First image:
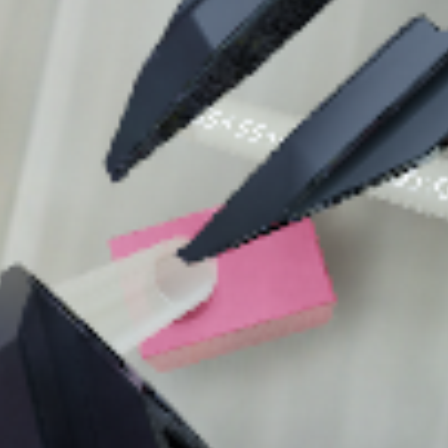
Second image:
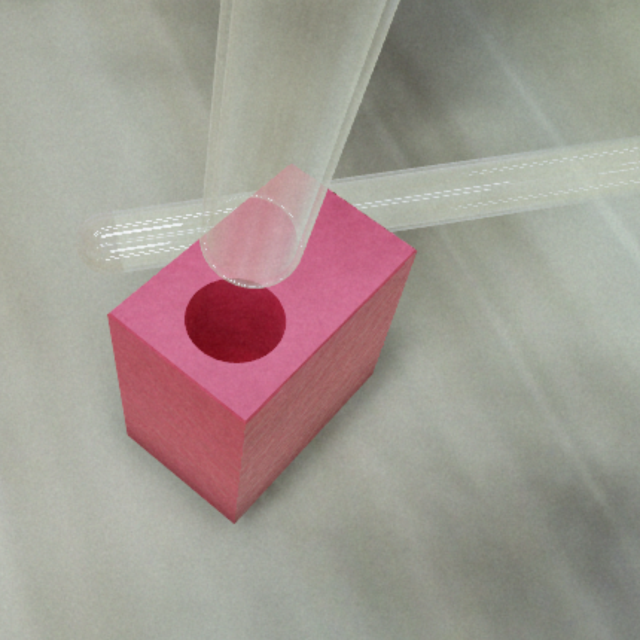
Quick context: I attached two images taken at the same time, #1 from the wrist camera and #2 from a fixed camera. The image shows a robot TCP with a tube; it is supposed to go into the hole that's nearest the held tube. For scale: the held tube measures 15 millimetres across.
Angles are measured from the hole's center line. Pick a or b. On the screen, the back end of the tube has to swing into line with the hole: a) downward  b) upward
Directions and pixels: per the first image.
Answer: b
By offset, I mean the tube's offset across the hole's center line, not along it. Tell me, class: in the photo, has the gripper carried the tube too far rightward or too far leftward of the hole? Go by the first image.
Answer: It has carried it too far rightward.
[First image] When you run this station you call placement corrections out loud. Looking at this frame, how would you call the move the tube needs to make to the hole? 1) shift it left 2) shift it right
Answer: 1
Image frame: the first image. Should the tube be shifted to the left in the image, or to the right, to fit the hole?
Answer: It should be shifted to the left.
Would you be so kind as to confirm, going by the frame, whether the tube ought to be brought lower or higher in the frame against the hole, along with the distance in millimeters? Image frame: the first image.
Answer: Lower, 0.6 mm
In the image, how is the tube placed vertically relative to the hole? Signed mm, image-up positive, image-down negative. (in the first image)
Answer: +0.6 mm
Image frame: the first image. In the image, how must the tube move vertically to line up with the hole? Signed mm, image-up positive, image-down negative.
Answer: -0.6 mm
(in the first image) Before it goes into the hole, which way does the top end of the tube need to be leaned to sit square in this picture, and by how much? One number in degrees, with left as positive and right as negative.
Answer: -7°
